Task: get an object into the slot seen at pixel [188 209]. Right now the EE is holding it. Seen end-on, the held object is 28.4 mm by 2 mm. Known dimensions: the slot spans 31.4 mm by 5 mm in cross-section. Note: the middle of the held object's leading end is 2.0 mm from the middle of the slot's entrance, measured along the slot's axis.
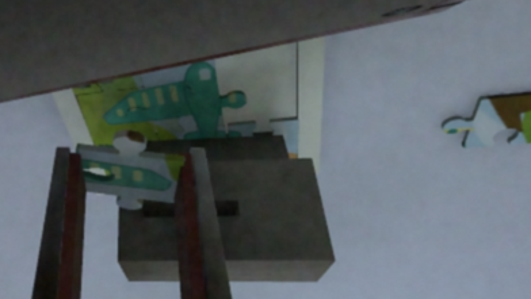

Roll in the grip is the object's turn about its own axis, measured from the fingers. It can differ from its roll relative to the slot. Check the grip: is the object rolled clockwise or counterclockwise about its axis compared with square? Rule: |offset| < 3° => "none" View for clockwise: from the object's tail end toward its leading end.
Clockwise
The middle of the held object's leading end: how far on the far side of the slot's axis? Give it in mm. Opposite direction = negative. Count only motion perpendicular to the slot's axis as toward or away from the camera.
4
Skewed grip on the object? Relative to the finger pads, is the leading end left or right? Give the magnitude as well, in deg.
0°
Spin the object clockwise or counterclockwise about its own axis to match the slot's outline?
Counterclockwise
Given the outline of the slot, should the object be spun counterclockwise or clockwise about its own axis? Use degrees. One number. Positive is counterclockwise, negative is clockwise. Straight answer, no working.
6
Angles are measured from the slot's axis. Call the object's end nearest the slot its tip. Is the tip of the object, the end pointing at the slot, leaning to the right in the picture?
No
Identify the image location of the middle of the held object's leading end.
(129, 206)
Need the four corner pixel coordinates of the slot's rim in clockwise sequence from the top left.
(140, 202), (237, 200), (239, 215), (140, 217)
